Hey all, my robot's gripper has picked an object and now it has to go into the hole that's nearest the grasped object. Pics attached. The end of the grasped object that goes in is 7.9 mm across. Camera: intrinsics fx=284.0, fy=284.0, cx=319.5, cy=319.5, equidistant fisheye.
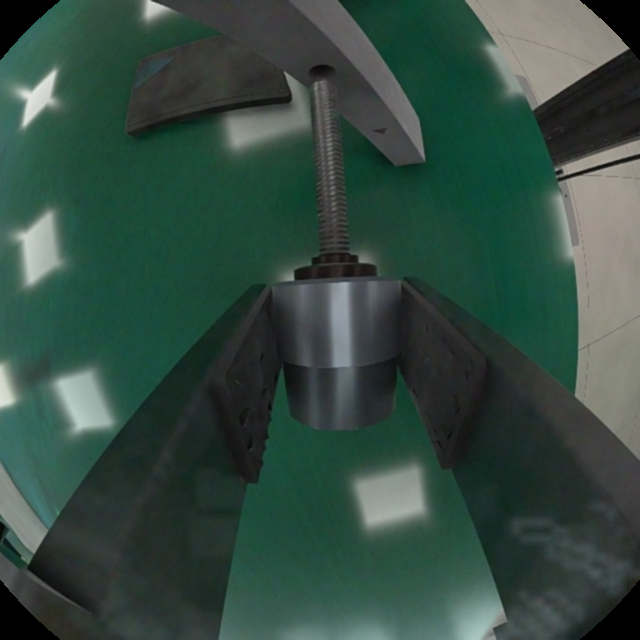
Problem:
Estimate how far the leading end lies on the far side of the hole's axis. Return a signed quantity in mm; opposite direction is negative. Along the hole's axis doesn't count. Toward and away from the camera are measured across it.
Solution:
-3.3
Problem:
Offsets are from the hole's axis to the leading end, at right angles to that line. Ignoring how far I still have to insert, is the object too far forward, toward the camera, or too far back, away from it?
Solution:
It's too far forward.
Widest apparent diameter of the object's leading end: 28 px
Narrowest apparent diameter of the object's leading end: 16 px
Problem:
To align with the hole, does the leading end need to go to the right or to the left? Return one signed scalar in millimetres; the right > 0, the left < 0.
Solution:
0.2
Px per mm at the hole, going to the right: 3.2
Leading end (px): (322, 88)
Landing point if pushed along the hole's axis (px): (321, 66)
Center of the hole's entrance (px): (322, 72)
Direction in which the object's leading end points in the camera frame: [-0.06, -0.99, -0.12]
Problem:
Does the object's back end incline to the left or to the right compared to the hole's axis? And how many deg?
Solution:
1 deg right
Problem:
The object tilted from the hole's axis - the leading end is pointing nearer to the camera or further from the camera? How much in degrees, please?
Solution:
3 deg further
